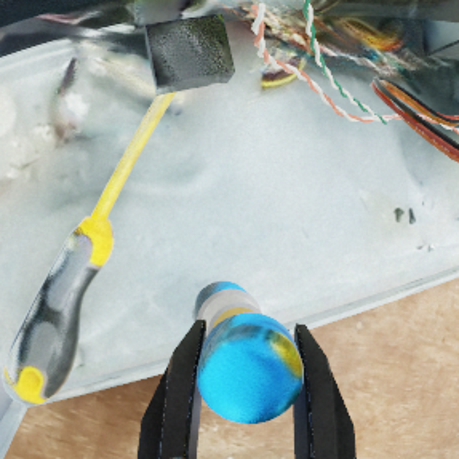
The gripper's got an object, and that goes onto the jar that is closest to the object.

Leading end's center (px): (249, 358)
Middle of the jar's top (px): (238, 332)
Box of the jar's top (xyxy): [207, 302, 267, 361]
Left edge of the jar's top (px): (207, 335)
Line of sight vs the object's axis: 22°
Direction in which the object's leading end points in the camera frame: [-0.03, -0.17, 0.98]
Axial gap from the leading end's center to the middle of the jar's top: 36 mm
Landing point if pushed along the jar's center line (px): (228, 327)
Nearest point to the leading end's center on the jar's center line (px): (261, 364)
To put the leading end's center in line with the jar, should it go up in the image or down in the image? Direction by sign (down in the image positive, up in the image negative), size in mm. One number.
+3
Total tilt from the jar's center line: 14°
